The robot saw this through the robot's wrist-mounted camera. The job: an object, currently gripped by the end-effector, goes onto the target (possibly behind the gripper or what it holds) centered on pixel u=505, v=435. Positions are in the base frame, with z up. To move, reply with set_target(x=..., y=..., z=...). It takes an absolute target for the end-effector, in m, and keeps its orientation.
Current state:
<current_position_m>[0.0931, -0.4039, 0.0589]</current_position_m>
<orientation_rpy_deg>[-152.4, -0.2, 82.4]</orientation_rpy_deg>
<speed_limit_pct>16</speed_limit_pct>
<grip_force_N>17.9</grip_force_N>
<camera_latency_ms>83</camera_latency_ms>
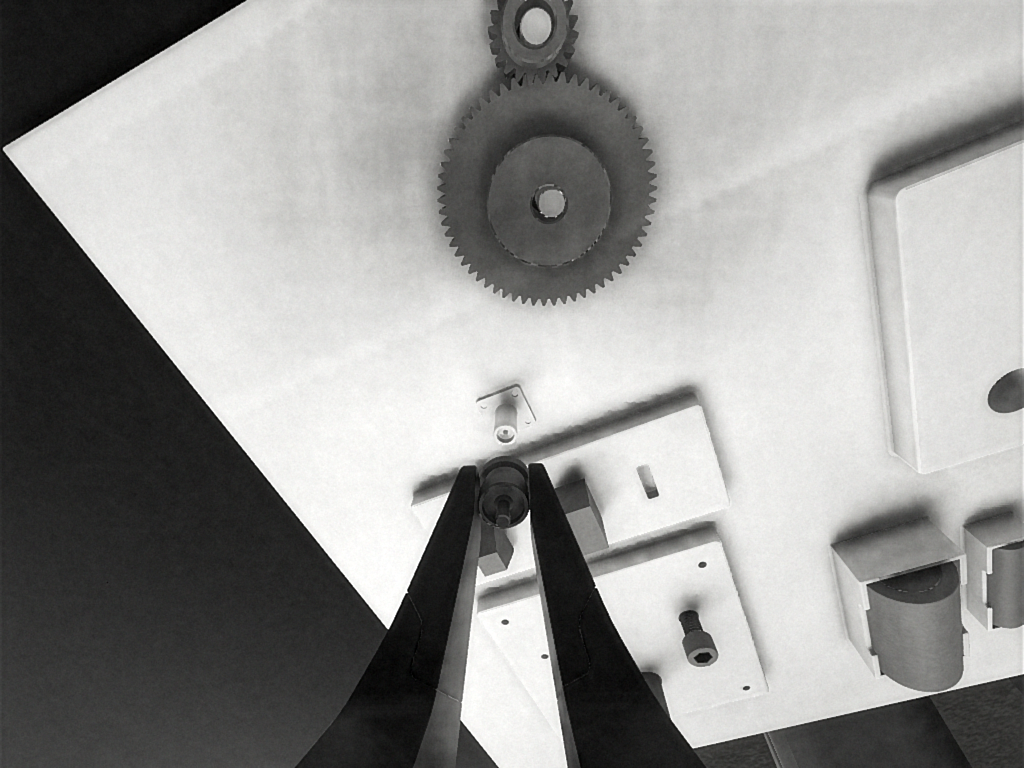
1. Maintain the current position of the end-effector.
set_target(x=0.0931, y=-0.4039, z=0.0589)
